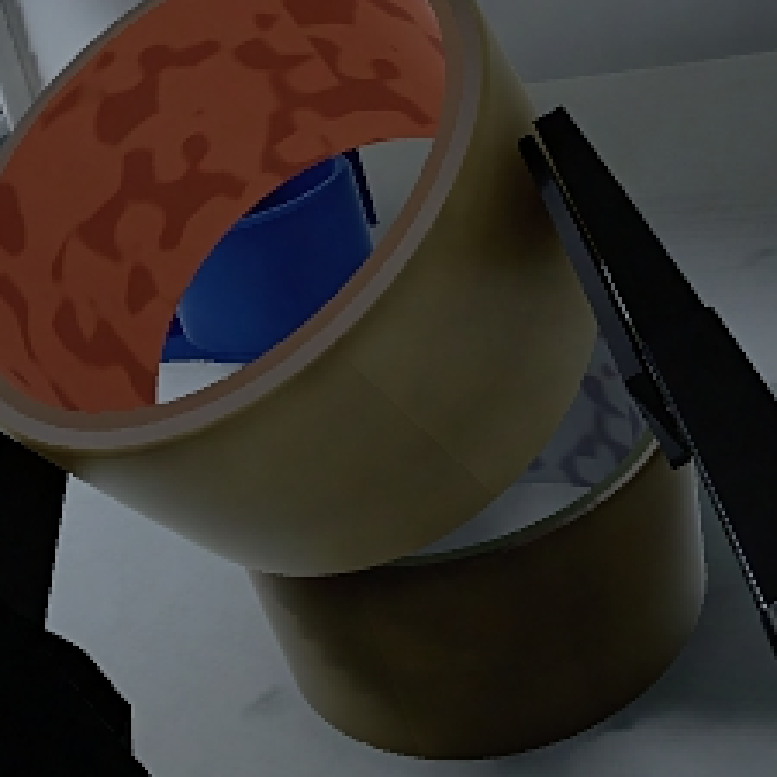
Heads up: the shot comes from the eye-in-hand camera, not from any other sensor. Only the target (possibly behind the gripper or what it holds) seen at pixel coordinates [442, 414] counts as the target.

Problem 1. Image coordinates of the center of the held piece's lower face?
[345, 321]
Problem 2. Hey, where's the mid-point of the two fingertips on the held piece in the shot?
[268, 319]
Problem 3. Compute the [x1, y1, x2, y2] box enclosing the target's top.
[214, 298, 683, 578]
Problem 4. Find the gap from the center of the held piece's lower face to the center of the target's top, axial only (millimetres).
25.0 mm
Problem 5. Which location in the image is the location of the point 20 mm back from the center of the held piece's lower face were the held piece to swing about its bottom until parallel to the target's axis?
[312, 211]
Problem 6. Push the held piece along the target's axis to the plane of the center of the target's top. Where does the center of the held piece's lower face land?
[383, 443]
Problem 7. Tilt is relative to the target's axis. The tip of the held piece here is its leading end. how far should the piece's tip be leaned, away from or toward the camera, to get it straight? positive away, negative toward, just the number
-28°
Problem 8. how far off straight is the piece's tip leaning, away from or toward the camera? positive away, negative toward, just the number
+28°
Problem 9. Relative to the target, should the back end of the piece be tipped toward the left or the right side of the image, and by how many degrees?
Toward the right side, 17 degrees
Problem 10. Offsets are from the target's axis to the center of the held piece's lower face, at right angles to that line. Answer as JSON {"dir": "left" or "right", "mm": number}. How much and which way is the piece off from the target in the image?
{"dir": "left", "mm": 11.4}
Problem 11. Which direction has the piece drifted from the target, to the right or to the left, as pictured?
It has drifted to the left.
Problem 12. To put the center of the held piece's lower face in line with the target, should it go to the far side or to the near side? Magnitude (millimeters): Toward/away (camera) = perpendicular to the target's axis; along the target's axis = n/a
Far side, 3.9 mm
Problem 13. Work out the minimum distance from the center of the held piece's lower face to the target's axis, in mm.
12.0 mm
